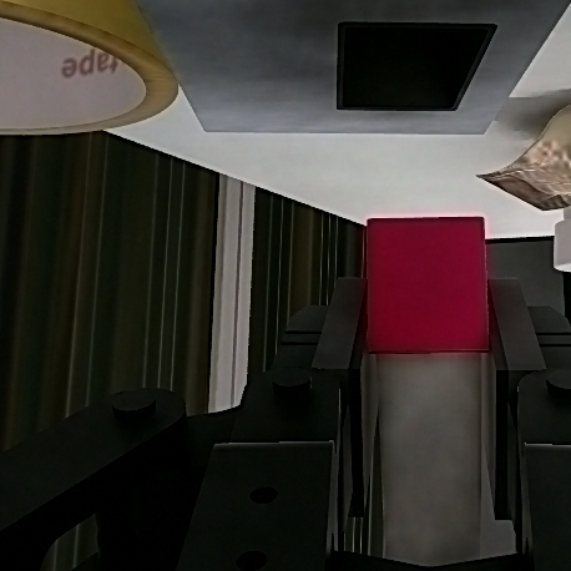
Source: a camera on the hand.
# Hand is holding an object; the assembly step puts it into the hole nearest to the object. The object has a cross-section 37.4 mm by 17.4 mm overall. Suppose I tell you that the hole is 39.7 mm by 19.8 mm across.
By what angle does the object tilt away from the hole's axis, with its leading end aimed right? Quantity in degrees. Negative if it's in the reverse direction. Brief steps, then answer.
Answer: Leading end at (425, 232)
30 mm back along its center line: (429, 419)
If it were straight, that would be at (428, 419)
The difference has a component of 1.3 px right
At about 6.27 px/mm, that's 1.3 / 6.27 = 0.2 mm
Its rear end leans asin(0.2 / 30) = 0° that way
So: 0

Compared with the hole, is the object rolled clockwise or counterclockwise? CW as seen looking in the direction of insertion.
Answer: Counterclockwise

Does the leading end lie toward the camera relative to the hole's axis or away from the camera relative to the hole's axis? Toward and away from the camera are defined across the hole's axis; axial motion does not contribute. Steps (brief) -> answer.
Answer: Leading end at (425, 232), hole at (406, 73)
Gap along the axis ≈ 23.3 mm
Pushed straight in, it lands at (423, 98)
Its miss has a component of 25.8 px away from the camera
Scale that way ≈ 1.79 px/mm
Offset = 25.8 / 1.79 = 14.4 mm
So: Away

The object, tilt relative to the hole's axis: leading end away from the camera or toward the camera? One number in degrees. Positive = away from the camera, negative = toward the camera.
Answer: -1
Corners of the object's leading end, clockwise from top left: (366, 218), (484, 215), (472, 243), (379, 245)
